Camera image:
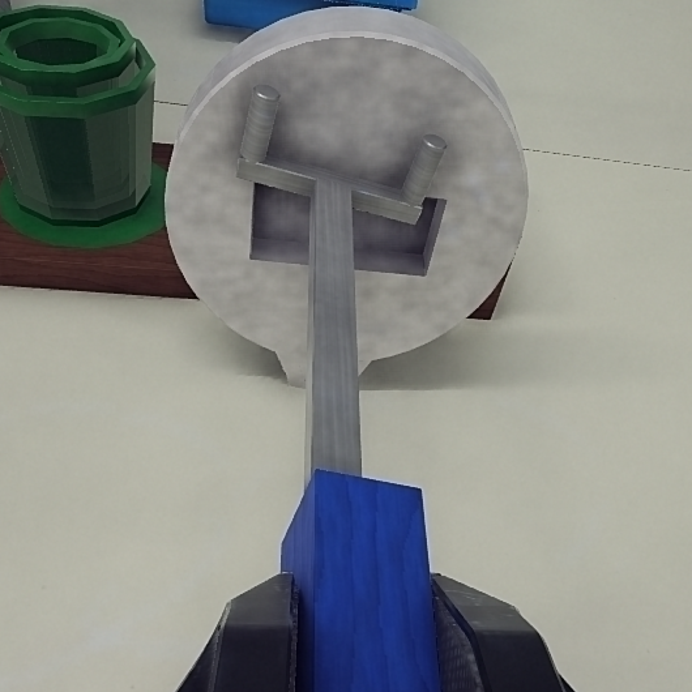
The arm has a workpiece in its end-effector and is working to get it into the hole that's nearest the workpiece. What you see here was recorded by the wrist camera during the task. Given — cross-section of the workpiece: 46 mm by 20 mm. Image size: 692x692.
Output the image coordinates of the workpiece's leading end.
(339, 151)
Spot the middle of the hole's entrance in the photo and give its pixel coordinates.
(344, 230)
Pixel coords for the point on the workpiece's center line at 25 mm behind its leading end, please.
(341, 210)
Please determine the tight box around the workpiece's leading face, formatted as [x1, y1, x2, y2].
[237, 80, 446, 212]
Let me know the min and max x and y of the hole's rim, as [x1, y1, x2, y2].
[249, 179, 447, 276]
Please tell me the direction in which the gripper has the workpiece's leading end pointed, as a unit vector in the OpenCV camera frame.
[0.02, -0.80, 0.60]
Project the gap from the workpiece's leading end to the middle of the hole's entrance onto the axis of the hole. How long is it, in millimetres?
1.8 mm
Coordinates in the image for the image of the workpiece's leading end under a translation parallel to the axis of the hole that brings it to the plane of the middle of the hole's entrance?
(339, 147)
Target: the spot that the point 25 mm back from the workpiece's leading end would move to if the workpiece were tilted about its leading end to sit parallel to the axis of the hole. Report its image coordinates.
(341, 210)
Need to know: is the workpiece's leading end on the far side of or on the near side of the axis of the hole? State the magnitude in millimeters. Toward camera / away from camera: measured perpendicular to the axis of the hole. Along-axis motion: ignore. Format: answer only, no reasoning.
22.4 mm to the near side
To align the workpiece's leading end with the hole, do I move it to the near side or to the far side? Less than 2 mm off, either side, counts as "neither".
far side
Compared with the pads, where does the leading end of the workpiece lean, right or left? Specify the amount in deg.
0 deg
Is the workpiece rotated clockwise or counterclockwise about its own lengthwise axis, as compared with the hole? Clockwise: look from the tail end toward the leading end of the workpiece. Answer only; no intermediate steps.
clockwise
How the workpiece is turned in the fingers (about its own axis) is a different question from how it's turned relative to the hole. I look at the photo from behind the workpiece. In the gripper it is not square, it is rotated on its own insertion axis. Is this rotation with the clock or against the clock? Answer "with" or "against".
with
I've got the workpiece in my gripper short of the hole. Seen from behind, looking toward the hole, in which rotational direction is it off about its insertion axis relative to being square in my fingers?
Clockwise
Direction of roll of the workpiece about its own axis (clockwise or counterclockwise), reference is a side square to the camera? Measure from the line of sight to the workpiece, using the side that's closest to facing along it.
clockwise
